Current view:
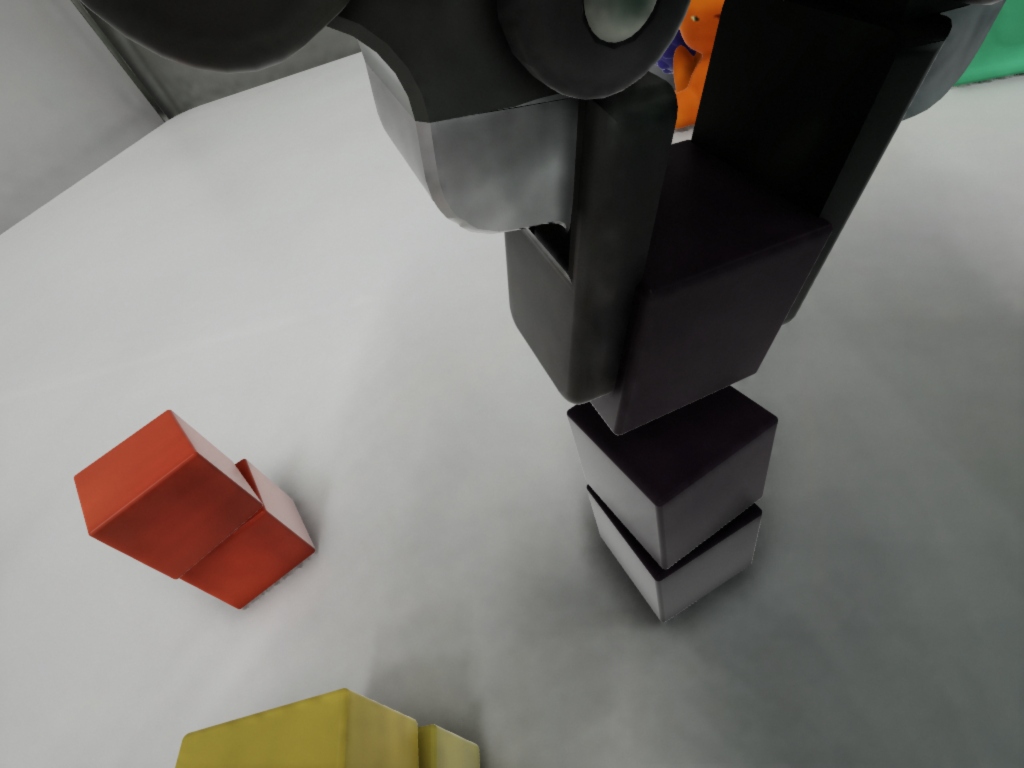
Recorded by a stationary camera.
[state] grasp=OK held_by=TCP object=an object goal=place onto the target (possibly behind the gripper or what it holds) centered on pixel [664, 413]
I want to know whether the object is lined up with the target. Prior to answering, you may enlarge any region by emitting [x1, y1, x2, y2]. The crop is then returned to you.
[520, 70, 1010, 560]
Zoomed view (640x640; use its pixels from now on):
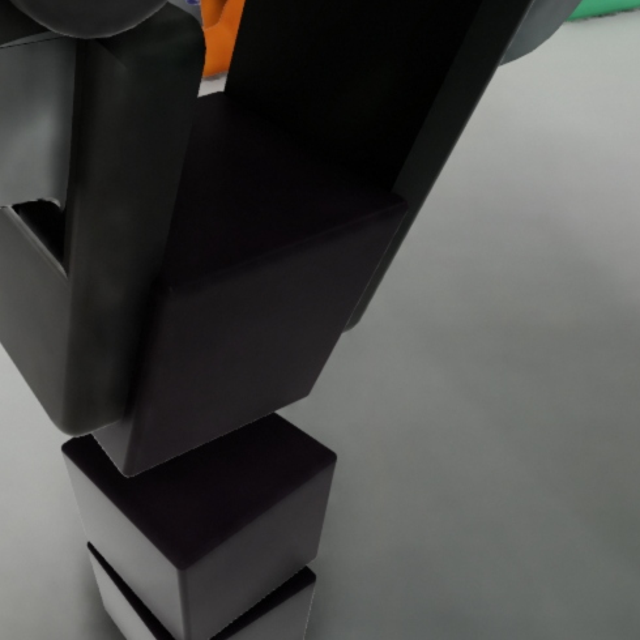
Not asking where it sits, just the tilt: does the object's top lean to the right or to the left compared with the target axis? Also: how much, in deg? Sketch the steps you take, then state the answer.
Bottom at (154, 364)
20 mm back along its center line: (187, 223)
If it were straight, that would be at (139, 222)
The difference has a component of 48.0 px to the right
At about 10.53 px/mm, that's 48.0 / 10.53 = 4.6 mm
Its top leans asin(4.6 / 20) = 13° that way, so its bottom points to the left
Answer: 13° right
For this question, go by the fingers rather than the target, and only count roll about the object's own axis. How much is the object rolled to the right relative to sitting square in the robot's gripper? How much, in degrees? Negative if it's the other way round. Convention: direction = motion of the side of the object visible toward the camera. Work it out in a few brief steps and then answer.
Across its bottom, its midline runs from (64, 401) to (237, 331)
Square in the fingers, that would run from (62, 399) to (239, 332)
So it's rolled about 1° to the right
Answer: 1
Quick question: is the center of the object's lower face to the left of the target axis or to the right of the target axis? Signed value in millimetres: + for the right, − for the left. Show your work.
Bottom at (154, 364), target at (188, 448)
Gap along the axis ≈ 13.7 mm
Pushed straight on, it lands at (162, 436)
Its miss has a component of 25.2 px to the left
Scale that way ≈ 7.66 px/mm
Offset = 25.2 / 7.66 = 3.3 mm
Answer: -3.3
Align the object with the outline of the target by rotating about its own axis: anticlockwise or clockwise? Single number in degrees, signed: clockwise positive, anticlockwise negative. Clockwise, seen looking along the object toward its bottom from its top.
-5
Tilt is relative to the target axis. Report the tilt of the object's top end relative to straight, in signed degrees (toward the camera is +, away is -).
+2°
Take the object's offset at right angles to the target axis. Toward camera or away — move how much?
2.4 mm toward the camera.
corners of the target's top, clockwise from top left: (56, 444), (194, 354), (342, 453), (180, 571)
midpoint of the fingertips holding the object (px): (162, 333)
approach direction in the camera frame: [0.26, 0.67, 0.70]
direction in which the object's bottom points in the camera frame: [0.04, 0.64, 0.77]
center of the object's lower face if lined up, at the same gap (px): (184, 376)
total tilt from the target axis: 13°
